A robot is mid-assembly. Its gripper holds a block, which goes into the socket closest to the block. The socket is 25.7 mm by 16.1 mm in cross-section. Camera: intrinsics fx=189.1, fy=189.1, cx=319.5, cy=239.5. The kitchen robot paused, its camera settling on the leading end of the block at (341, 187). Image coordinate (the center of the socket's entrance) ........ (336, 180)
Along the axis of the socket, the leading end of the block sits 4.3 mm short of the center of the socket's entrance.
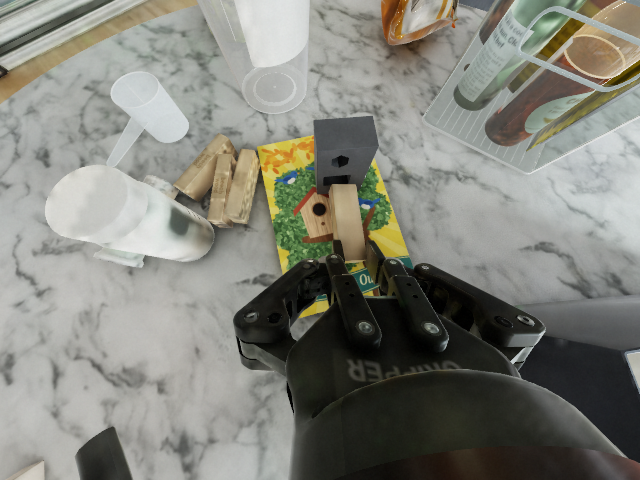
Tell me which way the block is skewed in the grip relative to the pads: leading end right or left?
left
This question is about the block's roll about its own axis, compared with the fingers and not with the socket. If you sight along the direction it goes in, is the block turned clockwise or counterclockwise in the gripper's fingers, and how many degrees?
Clockwise, 9 degrees
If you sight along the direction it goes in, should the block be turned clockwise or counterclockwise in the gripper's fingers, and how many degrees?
Counterclockwise, 9 degrees
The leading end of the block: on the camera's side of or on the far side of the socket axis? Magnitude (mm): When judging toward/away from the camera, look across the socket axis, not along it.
8.4 mm to the far side
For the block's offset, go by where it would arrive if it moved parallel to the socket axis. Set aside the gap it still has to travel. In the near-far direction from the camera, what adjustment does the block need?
Move it nearer the camera.
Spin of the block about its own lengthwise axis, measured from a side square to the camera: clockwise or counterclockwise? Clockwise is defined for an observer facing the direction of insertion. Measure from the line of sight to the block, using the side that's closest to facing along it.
clockwise
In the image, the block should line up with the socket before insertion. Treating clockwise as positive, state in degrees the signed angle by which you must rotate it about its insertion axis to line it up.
-9°
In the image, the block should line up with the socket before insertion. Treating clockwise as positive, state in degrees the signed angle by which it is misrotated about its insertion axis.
+9°
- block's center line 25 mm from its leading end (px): (345, 211)
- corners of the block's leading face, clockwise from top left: (331, 183), (356, 184), (351, 191), (328, 191)
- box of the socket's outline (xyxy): [323, 174, 351, 185]
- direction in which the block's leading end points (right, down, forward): [-0.09, -0.96, 0.26]
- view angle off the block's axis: 61 degrees
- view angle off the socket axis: 60 degrees
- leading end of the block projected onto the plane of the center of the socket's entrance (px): (341, 184)
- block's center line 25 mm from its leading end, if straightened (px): (345, 211)
